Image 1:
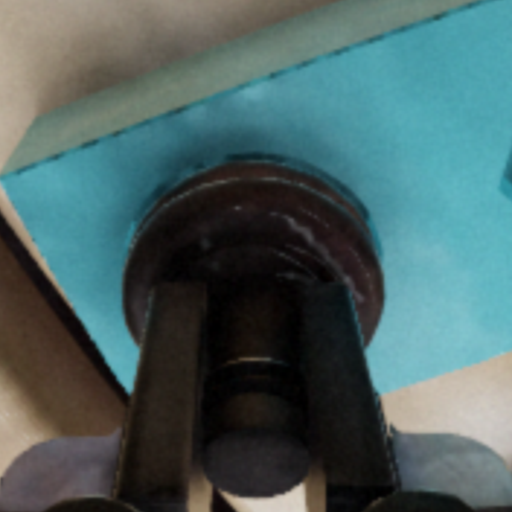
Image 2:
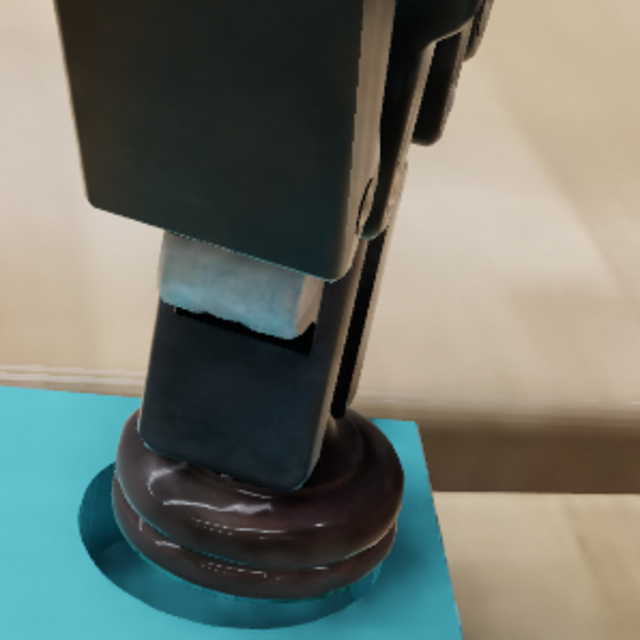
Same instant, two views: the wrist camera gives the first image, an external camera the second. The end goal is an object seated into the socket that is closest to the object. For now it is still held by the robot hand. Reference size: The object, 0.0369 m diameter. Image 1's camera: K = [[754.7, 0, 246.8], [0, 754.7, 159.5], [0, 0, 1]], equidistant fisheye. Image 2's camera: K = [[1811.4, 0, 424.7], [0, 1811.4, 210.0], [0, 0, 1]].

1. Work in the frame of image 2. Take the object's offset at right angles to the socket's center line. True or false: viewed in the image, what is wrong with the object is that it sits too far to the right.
True
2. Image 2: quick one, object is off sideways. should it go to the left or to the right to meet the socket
to the left
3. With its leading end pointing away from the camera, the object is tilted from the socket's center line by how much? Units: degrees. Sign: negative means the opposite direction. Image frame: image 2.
0
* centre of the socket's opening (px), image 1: [252, 273]
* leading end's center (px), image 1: [252, 268]
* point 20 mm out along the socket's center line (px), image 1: [254, 359]
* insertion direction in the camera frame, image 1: [-0.01, -0.43, 0.90]
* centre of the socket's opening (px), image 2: [232, 527]
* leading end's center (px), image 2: [253, 517]
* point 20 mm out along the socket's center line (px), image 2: [254, 399]
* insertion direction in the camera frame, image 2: [-0.18, 0.88, 0.43]
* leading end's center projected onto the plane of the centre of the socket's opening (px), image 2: [250, 533]
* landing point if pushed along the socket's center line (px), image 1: [252, 259]
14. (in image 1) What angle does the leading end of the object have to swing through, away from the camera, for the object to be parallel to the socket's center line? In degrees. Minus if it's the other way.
0
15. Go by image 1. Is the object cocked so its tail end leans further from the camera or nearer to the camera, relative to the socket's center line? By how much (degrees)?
0 degrees
